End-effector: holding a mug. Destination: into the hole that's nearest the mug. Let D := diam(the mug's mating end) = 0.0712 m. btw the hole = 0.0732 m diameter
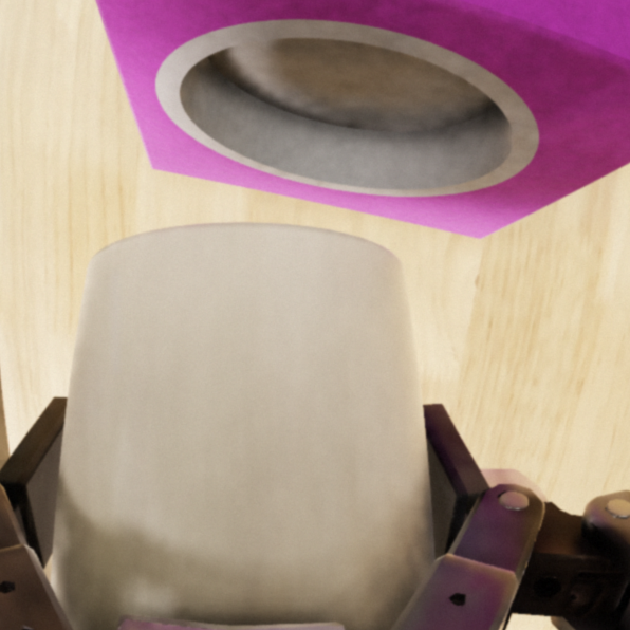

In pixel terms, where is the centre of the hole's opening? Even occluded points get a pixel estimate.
(344, 130)

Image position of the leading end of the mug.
(245, 274)

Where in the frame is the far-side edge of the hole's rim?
(327, 182)

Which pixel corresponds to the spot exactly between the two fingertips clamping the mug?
(246, 423)

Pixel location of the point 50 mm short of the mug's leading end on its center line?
(244, 506)

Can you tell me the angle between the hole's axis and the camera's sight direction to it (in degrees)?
66°

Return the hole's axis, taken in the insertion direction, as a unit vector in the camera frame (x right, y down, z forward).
[0.19, -0.96, 0.20]

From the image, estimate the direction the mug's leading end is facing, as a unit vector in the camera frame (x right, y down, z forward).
[0.00, -0.95, 0.32]

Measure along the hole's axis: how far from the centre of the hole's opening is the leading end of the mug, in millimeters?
33.6 mm

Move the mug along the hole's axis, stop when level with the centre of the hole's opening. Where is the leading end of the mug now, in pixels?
(274, 133)

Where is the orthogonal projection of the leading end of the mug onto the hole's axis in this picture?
(318, 281)

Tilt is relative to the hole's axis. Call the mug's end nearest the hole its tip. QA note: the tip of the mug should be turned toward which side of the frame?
Right

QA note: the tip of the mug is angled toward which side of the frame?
Left

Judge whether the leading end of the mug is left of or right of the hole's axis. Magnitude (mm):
Left, 15.3 mm

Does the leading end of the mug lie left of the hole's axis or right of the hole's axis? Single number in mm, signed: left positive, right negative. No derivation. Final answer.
+15.3

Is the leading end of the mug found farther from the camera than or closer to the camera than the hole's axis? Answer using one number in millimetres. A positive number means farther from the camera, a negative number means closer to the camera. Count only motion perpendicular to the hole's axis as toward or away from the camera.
+9.1

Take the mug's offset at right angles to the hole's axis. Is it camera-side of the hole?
No.

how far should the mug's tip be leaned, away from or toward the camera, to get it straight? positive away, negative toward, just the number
-7°
